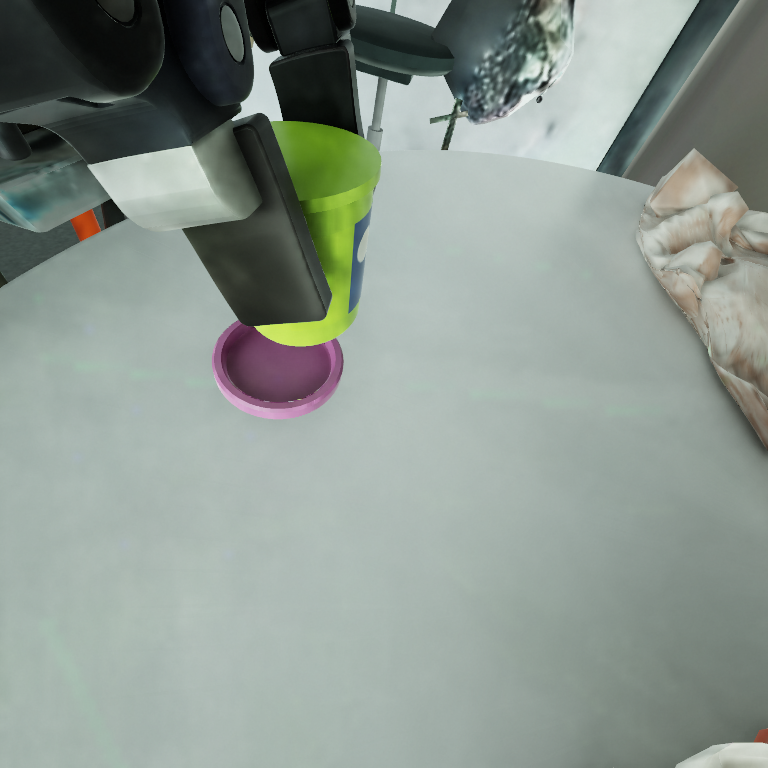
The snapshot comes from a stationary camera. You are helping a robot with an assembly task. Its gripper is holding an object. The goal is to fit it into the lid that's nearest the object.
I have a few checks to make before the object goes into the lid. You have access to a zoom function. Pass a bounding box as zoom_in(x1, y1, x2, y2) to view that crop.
zoom_in(50, 70, 510, 530)
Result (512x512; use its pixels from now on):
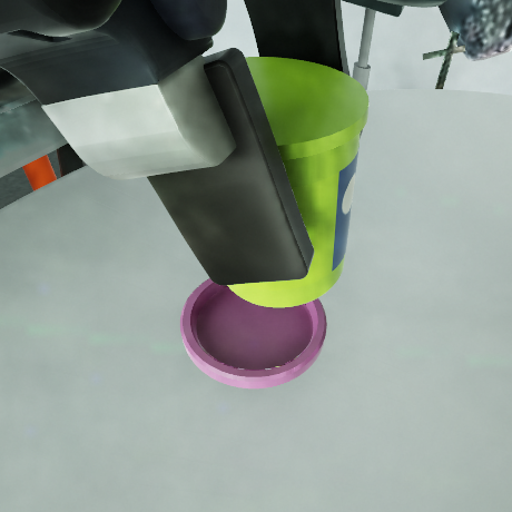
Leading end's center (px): (284, 264)
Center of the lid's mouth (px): (255, 316)
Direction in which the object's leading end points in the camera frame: [-0.07, 0.63, 0.77]
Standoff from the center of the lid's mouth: 24 mm
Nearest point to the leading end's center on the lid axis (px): (251, 263)
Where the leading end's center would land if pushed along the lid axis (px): (283, 316)

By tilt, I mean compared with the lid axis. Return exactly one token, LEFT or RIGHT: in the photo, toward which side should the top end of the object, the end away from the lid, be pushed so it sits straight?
RIGHT

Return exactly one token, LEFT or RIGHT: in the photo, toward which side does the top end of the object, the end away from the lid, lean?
LEFT

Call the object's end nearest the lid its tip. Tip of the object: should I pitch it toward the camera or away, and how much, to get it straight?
Away, 3°

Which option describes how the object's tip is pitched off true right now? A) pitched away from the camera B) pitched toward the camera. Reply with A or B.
B
